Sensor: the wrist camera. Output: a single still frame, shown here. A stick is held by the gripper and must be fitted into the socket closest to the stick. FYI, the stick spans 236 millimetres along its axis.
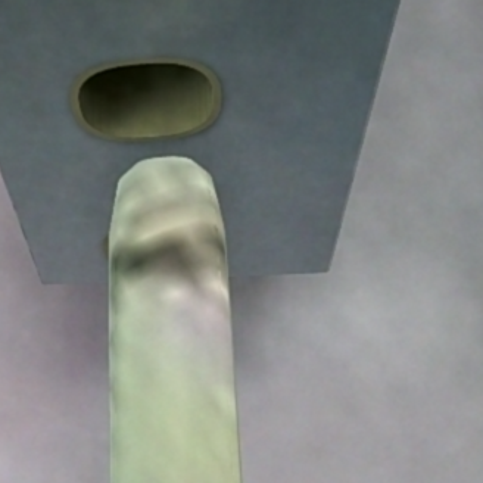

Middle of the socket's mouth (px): [146, 102]
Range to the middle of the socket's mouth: 12.0 cm
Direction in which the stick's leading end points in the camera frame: [-0.04, -0.94, 0.33]
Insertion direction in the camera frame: [-0.03, -0.91, 0.42]
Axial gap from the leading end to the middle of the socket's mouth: 14.0 mm
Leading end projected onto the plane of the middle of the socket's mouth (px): [162, 87]
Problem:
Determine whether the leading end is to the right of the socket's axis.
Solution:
Yes
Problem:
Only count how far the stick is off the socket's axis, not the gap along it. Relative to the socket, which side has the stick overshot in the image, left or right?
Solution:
Right
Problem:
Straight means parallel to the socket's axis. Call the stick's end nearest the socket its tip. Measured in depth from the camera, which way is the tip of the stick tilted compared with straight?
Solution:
Toward the camera
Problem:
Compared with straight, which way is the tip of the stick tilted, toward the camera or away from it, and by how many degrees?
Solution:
Toward the camera, 5°
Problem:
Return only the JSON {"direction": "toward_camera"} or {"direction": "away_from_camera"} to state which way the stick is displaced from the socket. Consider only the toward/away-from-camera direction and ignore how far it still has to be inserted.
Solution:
{"direction": "toward_camera"}
